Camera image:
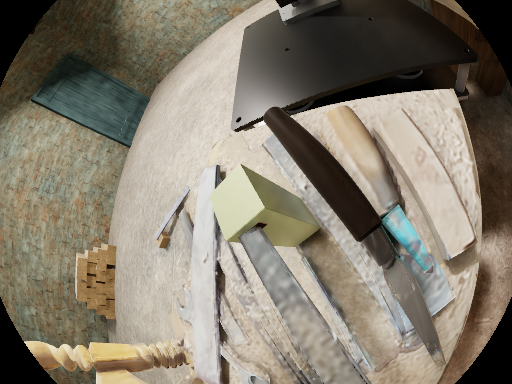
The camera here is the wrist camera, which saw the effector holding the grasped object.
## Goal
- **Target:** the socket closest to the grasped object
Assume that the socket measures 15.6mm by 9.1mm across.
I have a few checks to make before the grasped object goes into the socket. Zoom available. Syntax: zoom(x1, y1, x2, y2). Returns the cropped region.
zoom(200, 200, 300, 300)
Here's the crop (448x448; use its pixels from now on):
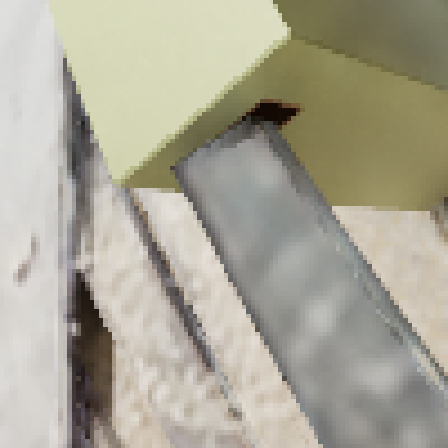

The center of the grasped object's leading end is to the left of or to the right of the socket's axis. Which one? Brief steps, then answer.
Leading end at [220, 141], socket at [243, 138]
Gap along the axis ≈ 0.7 mm
Pushed straight in, it lands at [218, 137]
Its miss has a component of 21.9 px to the left
Scale that way ≈ 7.35 px/mm
Offset = 21.9 / 7.35 = 3.0 mm
Final answer: left

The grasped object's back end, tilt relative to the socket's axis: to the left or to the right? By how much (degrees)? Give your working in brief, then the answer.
Leading end at [220, 141]
30 mm back along its center line: [337, 332]
If it were straight, that would be at [318, 341]
The difference has a component of 21.4 px to the right
At about 8.3 px/mm, that's 21.4 / 8.3 = 2.6 mm
Its back end leans asin(2.6 / 30) = 5° that way, so its leading end points to the left
Final answer: right, 5°

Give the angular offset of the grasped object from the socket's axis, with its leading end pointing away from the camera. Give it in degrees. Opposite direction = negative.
-2

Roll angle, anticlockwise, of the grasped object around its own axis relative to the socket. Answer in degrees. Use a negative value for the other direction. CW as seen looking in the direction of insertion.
-10
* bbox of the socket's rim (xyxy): [183, 100, 301, 172]
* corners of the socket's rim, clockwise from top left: [183, 166], [263, 100], [301, 109], [225, 172]
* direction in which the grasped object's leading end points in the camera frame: [-0.49, -0.70, 0.53]
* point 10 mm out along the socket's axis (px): [273, 199]
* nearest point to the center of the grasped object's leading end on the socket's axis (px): [245, 142]
